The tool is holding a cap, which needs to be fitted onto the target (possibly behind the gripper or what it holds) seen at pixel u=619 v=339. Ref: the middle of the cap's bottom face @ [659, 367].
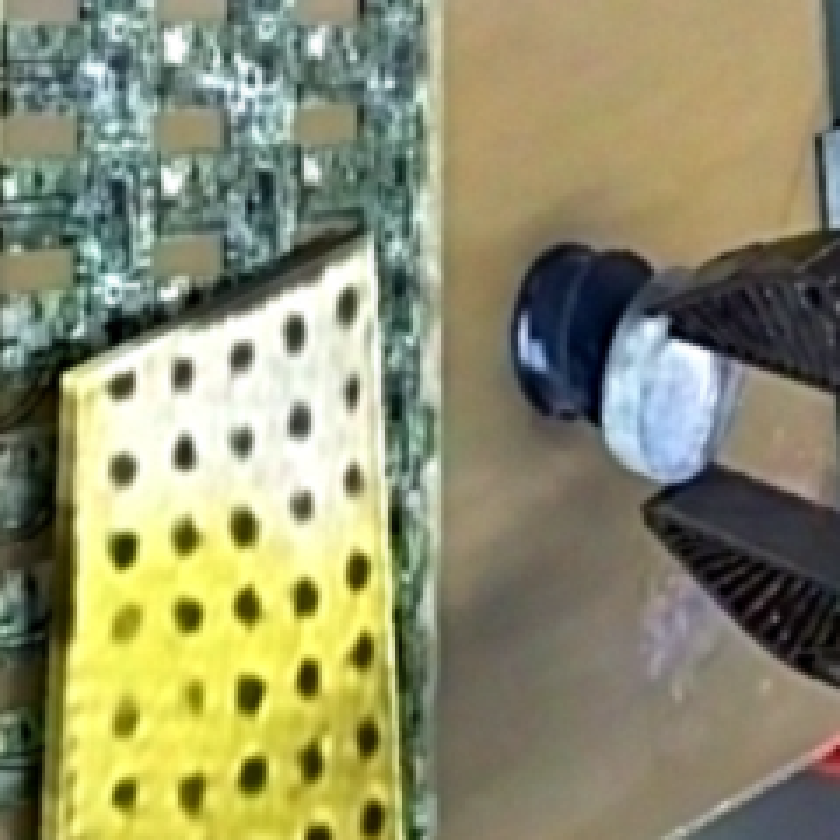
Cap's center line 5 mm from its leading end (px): [680, 374]
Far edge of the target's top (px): [668, 349]
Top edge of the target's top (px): [628, 248]
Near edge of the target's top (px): [567, 330]
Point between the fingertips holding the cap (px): [659, 367]
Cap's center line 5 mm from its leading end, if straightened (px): [680, 371]
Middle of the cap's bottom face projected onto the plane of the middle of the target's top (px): [622, 360]

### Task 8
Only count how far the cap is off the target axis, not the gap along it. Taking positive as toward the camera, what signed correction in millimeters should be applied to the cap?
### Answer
+2.2 mm

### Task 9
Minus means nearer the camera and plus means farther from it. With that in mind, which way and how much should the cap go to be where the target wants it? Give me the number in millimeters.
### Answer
-2.2 mm

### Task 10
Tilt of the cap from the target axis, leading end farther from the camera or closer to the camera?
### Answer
Closer

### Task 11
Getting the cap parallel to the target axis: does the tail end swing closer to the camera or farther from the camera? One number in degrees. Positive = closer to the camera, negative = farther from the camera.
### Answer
4

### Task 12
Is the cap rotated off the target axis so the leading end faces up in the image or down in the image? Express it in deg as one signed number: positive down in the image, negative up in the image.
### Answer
-8

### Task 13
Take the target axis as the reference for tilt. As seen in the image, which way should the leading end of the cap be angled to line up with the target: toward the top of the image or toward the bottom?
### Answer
bottom

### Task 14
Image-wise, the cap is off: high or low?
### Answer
Low
